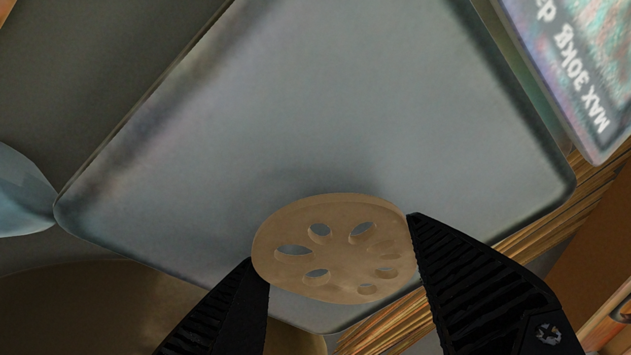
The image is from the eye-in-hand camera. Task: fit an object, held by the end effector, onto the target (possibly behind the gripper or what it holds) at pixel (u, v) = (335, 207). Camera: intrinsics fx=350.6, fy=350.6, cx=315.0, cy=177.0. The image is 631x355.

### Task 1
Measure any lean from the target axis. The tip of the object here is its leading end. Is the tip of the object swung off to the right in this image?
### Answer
Yes.
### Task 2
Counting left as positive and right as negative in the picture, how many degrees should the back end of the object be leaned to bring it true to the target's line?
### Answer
-6°
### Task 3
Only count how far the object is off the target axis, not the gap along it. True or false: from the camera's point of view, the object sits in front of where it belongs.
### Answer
False
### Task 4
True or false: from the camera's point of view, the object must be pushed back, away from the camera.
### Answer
False
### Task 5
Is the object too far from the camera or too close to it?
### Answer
Too far from the camera, by 9.4 mm.
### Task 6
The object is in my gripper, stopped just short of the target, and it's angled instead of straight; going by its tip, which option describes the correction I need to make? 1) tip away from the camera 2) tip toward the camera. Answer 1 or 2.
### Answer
1
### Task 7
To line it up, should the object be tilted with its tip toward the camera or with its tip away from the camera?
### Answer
Tilt it 4° with its tip away from the camera.
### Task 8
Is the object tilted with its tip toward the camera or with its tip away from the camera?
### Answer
It's tilted 4° with its tip toward the camera.
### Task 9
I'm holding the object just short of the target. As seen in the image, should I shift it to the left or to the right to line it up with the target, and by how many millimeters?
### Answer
To the right, 2.1 mm
